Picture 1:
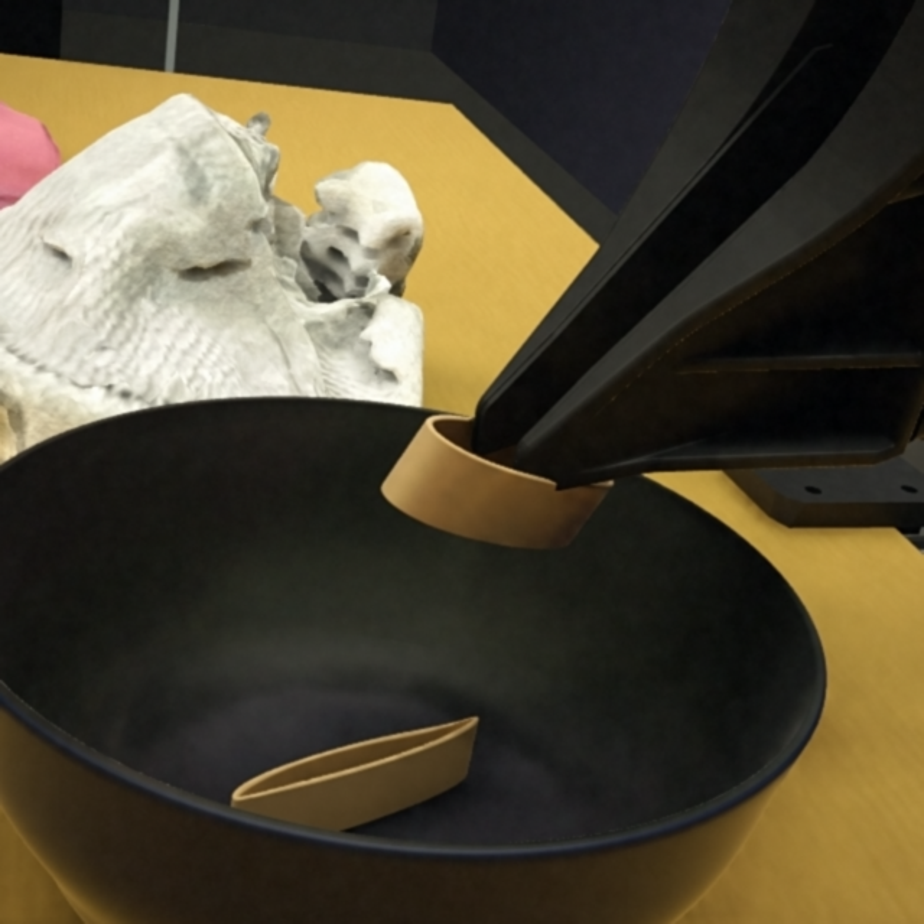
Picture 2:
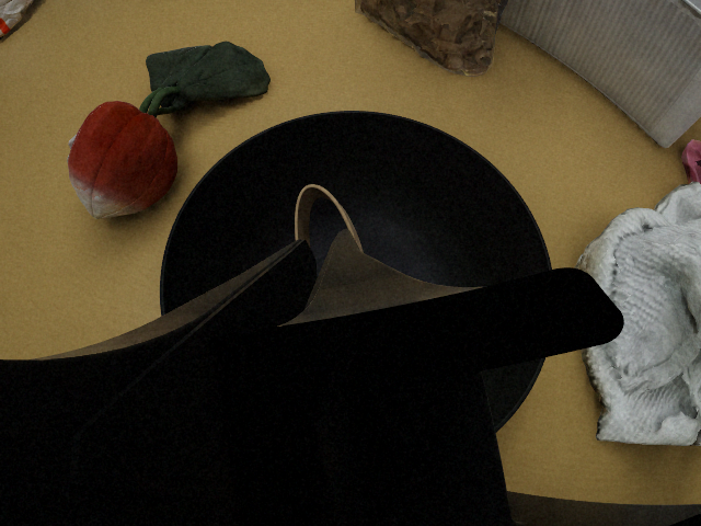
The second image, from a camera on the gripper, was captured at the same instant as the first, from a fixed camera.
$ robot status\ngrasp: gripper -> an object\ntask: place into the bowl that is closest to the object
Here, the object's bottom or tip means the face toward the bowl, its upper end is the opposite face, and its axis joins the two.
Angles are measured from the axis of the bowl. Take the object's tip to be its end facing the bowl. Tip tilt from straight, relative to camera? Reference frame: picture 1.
3° toward the camera.
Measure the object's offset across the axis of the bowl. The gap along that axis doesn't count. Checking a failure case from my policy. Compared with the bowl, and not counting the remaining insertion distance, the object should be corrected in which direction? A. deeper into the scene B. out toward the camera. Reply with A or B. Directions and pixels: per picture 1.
A
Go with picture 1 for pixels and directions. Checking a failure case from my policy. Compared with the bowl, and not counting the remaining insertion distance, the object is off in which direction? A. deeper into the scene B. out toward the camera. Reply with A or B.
B
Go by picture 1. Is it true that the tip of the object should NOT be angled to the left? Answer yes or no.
yes
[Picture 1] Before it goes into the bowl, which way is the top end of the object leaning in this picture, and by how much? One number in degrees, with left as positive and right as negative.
-24°
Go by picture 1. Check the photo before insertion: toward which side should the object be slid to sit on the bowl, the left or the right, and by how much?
The left, 14 mm
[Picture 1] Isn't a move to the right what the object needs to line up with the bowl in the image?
No
